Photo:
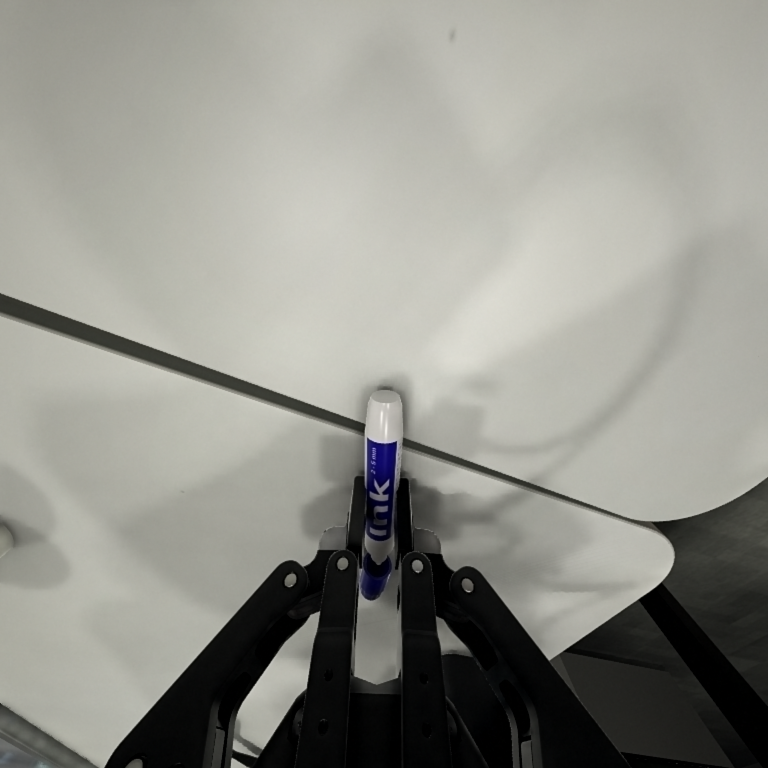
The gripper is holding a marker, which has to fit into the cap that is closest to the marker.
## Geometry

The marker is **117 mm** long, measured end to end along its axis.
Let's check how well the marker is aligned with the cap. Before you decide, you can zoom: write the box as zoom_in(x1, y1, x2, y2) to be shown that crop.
zoom_in(330, 510, 430, 610)
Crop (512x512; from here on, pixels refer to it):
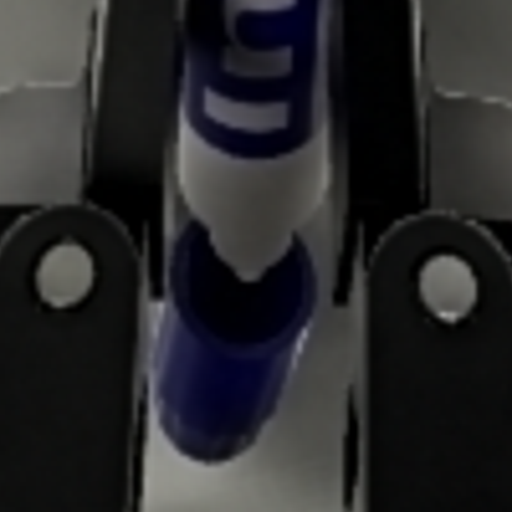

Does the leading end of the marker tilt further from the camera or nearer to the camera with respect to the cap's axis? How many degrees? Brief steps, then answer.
Leading end at (249,264)
30 mm back along its center line: (256,99)
If it were straight, that would be at (295,100)
The difference has a component of 10.5 px nearer to the camera
At about 7.94 px/mm, that's 10.5 / 7.94 = 1.3 mm
Its rear end leans asin(1.3 / 30) = 2° that way, so its leading end points further from the camera
Answer: 2° further

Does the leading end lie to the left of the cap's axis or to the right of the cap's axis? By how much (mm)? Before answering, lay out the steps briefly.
Leading end at (249,264), cap at (243,277)
Gap along the axis ≈ 2.9 mm
Pushed straight in, it lands at (245,278)
Its miss has a component of 2.2 px to the right
Scale that way ≈ 8.28 px/mm
Offset = 2.2 / 8.28 = 0.3 mm
Answer: 0.3 mm right

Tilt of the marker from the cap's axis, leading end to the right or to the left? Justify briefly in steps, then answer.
Leading end at (249,264)
30 mm back along its center line: (256,99)
If it were straight, that would be at (295,100)
The difference has a component of 37.3 px to the left
At about 9.0 px/mm, that's 37.3 / 9.0 = 4.1 mm
Its rear end leans asin(4.1 / 30) = 8° that way, so its leading end points to the right
Answer: Right
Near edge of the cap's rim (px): (225,339)
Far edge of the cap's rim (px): (259,220)
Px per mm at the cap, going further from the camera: 8.3
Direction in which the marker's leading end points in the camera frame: [-0.04, 0.90, 0.42]
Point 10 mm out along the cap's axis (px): (257,226)
